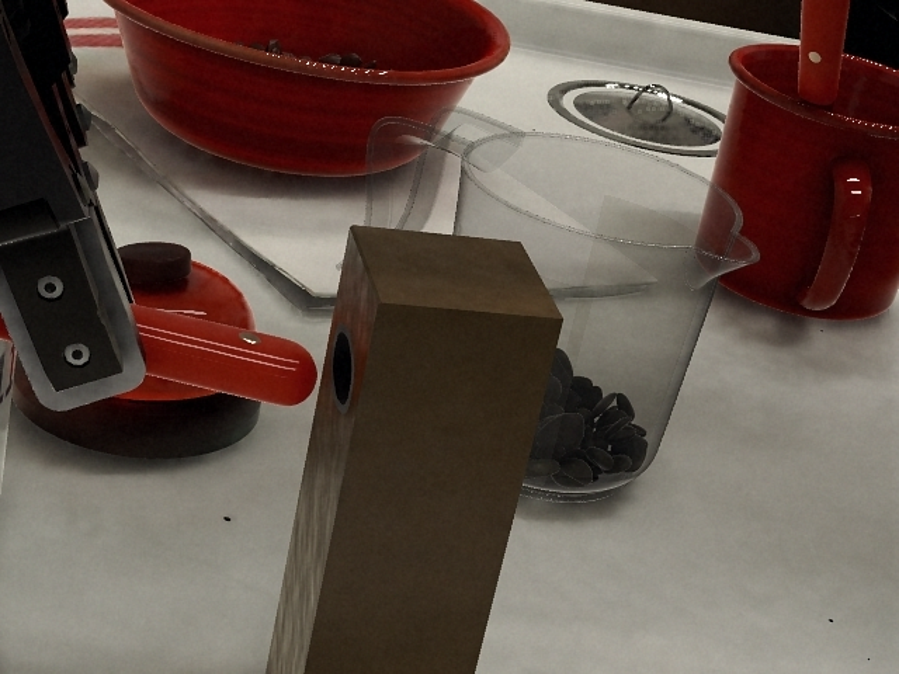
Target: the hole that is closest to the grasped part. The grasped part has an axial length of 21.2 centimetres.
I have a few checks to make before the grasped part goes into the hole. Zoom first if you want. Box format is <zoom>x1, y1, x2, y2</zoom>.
<zoom>60, 230, 440, 610</zoom>
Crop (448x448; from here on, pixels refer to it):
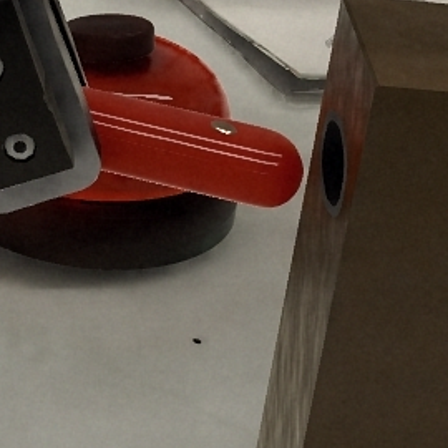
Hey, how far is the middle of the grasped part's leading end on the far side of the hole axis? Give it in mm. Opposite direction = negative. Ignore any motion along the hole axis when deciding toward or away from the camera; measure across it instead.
3.3
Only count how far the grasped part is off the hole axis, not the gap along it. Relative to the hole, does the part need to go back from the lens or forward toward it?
Forward toward the lens, 3.3 mm.
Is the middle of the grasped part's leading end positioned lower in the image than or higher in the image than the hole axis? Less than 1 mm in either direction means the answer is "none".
Lower
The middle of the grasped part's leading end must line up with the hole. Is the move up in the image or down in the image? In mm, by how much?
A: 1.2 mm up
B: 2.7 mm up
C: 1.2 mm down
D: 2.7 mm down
B
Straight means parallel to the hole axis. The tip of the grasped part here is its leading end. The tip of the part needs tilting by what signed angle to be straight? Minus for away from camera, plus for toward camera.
+5°
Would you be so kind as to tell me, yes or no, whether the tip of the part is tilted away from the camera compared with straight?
Yes
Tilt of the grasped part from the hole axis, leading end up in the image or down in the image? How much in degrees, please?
Down, 8 degrees
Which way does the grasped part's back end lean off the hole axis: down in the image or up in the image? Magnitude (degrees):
Up, 8 degrees
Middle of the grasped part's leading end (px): (300, 176)
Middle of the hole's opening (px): (332, 162)
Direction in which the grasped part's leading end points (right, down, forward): [0.91, 0.22, 0.34]
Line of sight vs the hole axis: 78 degrees
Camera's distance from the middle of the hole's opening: 36.8 cm
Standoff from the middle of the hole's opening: 4.6 mm
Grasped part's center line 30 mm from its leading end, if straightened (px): (124, 162)
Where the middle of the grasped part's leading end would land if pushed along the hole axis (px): (327, 178)
